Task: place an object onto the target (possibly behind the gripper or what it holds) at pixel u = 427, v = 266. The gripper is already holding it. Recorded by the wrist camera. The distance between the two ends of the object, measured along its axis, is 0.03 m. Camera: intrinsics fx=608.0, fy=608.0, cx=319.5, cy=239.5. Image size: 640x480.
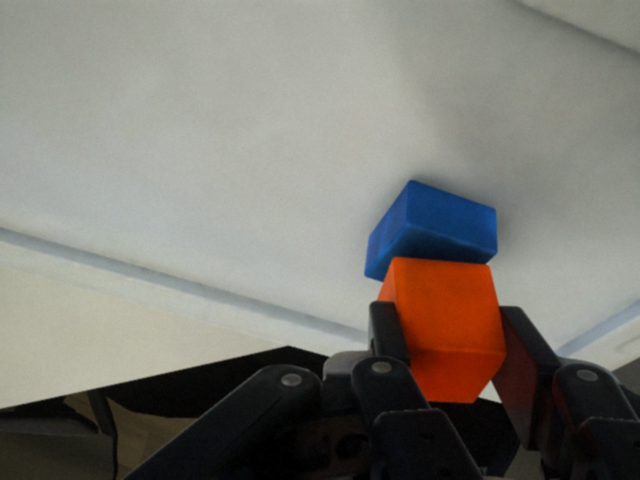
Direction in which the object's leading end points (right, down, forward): [-0.01, -0.76, 0.65]

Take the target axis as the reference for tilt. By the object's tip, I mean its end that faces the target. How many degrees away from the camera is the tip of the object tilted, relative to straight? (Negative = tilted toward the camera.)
4°

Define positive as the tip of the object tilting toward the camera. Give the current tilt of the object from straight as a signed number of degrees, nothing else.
-4
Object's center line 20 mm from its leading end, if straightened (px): (425, 348)

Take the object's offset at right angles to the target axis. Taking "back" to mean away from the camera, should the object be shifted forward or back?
forward

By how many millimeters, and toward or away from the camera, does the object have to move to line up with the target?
3.2 mm toward the camera.
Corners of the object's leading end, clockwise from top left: (392, 254), (490, 263), (458, 319), (370, 312)
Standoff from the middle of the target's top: 6.0 mm
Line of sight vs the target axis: 56°

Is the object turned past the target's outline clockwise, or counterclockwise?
counterclockwise

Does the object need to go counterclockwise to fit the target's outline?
No

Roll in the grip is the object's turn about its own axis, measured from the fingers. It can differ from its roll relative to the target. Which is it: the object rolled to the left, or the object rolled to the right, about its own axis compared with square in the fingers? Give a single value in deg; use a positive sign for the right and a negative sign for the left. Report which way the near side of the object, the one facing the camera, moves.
8

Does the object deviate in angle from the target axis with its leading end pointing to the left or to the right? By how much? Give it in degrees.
9° left

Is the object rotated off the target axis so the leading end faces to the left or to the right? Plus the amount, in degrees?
9° left
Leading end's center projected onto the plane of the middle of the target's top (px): (428, 272)
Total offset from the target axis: 3.2 mm
